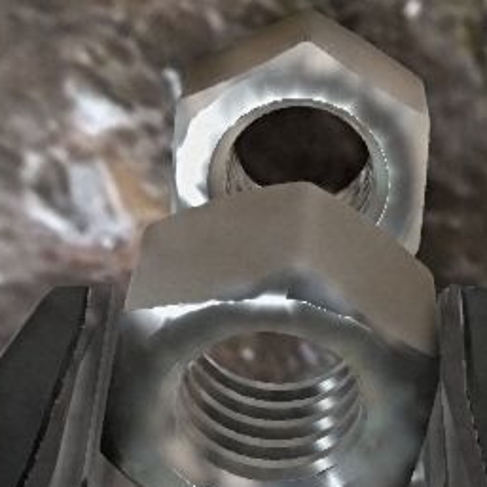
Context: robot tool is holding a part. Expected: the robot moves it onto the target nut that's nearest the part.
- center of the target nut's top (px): (298, 183)
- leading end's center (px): (276, 306)
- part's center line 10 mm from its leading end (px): (268, 397)
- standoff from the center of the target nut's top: 14 mm
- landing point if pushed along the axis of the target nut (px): (284, 229)
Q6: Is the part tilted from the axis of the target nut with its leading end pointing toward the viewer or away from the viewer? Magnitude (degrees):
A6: toward, 10°
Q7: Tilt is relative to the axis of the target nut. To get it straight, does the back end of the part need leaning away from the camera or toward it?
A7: Toward the camera
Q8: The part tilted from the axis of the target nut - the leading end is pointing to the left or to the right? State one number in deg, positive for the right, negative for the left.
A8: -1
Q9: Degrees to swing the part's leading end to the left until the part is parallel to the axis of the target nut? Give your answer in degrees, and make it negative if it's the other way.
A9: -1
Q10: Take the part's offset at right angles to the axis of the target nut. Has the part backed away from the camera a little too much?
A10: Yes
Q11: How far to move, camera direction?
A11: 5 mm toward the camera.
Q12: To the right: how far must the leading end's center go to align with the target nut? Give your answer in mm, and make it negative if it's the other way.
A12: 1
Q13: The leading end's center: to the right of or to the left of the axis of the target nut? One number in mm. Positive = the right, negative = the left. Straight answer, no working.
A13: -1
